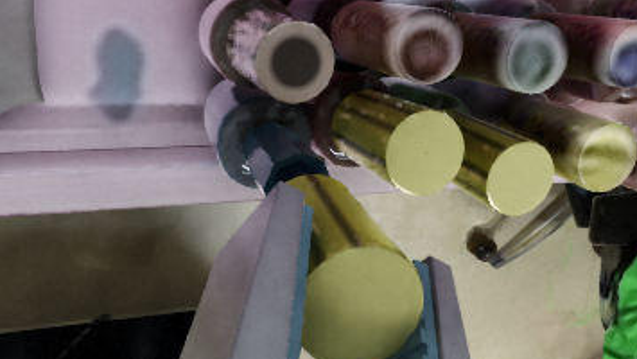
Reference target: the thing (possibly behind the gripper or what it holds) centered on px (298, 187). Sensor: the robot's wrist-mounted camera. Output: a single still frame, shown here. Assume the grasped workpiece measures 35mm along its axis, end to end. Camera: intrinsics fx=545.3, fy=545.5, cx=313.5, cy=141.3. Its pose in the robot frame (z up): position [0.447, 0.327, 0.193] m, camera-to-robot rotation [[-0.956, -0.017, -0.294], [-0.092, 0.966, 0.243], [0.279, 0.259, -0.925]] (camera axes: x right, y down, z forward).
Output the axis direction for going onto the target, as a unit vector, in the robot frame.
[0.00, 0.00, -1.00]
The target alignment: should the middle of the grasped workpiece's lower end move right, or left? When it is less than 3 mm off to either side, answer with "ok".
ok
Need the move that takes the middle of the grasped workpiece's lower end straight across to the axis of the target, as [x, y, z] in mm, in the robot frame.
[-0.2, -3.5, 0.0]
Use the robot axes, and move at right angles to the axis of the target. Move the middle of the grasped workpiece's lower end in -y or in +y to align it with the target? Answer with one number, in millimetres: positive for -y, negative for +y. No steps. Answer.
3
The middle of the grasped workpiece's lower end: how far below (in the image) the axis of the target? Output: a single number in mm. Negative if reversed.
3
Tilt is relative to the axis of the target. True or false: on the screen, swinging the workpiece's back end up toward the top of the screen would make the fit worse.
True
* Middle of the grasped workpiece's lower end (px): (310, 221)
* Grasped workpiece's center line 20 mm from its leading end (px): (334, 264)
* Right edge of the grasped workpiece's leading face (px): (358, 217)
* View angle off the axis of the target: 25°
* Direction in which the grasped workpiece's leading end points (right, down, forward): [-0.22, -0.24, 0.95]
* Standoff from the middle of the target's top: 11 mm
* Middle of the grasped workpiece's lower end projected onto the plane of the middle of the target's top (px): (296, 201)
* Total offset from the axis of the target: 3 mm
